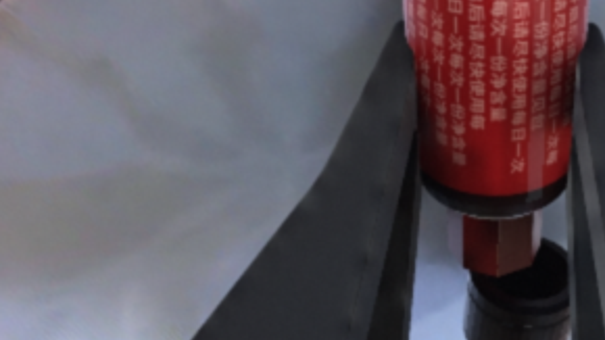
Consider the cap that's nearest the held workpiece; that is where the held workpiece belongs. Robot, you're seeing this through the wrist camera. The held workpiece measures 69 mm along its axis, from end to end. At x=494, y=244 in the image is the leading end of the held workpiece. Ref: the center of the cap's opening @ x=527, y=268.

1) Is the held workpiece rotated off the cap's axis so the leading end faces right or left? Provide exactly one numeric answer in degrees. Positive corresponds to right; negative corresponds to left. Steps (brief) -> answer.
Leading end at x=494, y=244
30 mm back along its center line: x=495, y=90
If it were straight, that would be at x=519, y=93
The difference has a component of 24.3 px left
At about 6.88 px/mm, that's 24.3 / 6.88 = 3.5 mm
Its back end leans asin(3.5 / 30) = 7° that way, so its leading end points right
Answer: 7
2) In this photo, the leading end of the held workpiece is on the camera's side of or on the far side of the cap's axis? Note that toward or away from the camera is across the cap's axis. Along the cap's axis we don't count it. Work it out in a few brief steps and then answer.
Leading end at x=494, y=244, cap at x=527, y=268
Gap along the axis ≈ 6.3 mm
Pushed straight in, it lands at x=489, y=271
Its miss has a component of 10.2 px towards the camera
Scale that way ≈ 4.03 px/mm
Offset = 10.2 / 4.03 = 2.5 mm
Answer: Camera's side
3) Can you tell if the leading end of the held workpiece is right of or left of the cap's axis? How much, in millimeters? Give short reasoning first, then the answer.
Leading end at x=494, y=244, cap at x=527, y=268
Gap along the axis ≈ 6.3 mm
Pushed straight in, it lands at x=489, y=271
Its miss has a component of 36.1 px left
Scale that way ≈ 5.83 px/mm
Offset = 36.1 / 5.83 = 6.2 mm
Answer: 6.2 mm left
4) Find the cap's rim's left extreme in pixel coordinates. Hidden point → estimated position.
x=484, y=260
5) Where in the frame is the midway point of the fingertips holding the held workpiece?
x=496, y=45
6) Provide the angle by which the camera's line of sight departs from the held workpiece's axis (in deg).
48
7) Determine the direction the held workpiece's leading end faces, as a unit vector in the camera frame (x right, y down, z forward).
[0.01, 0.79, 0.62]
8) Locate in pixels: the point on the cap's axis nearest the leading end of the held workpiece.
x=532, y=241
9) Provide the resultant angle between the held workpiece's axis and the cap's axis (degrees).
7
